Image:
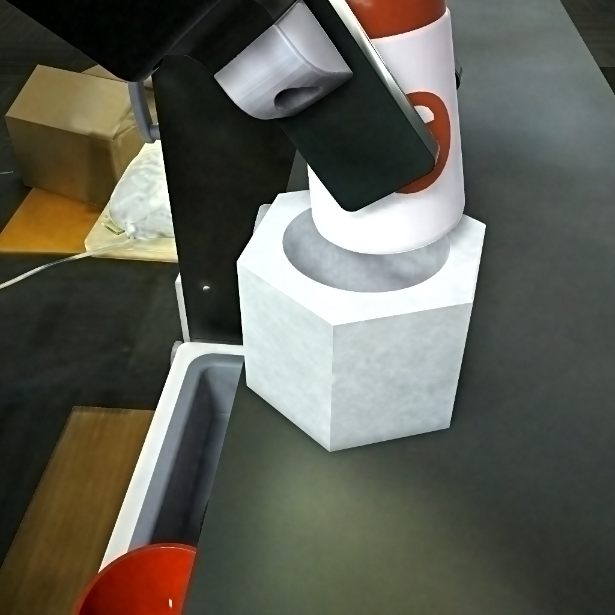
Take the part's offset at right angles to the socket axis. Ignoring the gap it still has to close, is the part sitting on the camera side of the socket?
No
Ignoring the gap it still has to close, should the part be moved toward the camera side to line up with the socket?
Yes
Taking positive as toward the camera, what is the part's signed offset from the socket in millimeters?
-1 mm
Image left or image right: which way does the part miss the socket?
Image right
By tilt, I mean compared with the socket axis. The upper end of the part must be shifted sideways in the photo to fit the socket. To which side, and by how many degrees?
Right, 8°
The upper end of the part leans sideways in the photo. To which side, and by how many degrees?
Left, 8°
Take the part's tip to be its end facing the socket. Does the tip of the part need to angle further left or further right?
Further left
